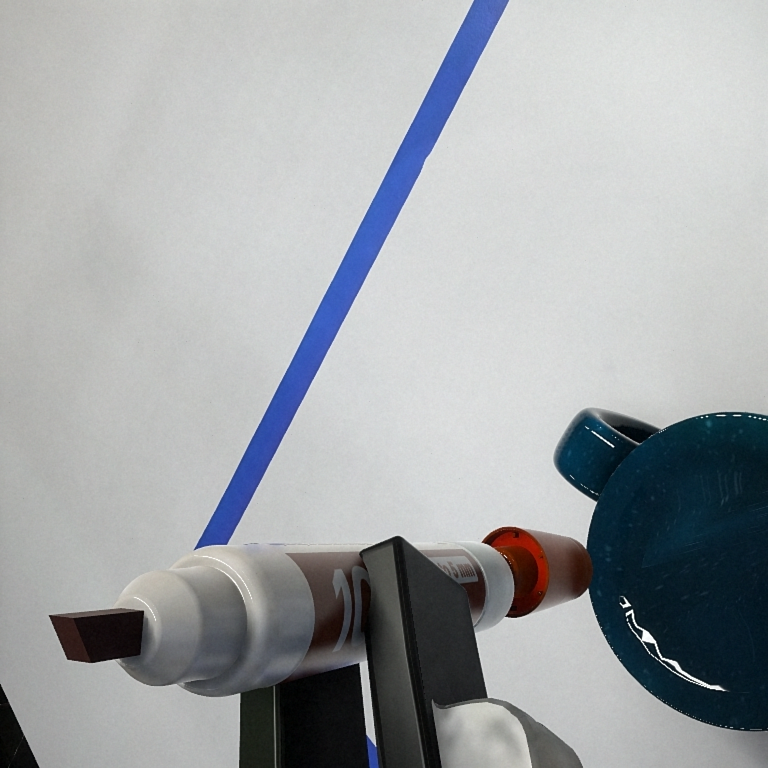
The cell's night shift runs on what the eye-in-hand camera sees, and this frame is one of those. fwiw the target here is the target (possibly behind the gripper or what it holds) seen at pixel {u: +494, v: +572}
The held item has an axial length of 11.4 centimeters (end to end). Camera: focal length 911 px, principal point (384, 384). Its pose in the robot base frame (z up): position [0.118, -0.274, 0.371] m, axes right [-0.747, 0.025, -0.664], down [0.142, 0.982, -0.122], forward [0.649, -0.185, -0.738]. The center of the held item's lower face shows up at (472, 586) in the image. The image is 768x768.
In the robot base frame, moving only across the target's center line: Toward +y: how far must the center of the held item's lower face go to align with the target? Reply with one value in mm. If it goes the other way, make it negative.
-3
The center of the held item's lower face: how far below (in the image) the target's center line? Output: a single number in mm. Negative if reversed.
2
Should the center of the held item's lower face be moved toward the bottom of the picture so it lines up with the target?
no
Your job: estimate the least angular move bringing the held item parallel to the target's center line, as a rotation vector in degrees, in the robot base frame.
[0, 17, 0]
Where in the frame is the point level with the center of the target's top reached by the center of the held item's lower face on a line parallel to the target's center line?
(483, 585)
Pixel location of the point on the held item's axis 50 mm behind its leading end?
(363, 600)
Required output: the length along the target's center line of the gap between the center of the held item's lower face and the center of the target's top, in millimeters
4 mm
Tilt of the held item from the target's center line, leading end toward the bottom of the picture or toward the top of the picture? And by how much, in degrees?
up, 1 degree
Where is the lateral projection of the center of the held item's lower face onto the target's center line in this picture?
(483, 573)
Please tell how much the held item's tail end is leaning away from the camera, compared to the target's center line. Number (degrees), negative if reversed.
-17
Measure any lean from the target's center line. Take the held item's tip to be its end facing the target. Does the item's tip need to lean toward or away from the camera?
It needs to lean toward the camera.
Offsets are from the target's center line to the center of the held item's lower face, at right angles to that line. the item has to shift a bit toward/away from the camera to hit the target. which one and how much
toward, 3 mm
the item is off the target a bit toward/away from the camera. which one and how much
away, 3 mm
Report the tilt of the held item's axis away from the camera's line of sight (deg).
20 degrees
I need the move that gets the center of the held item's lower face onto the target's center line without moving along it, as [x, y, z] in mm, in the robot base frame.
[-3.0, -2.5, 0.0]
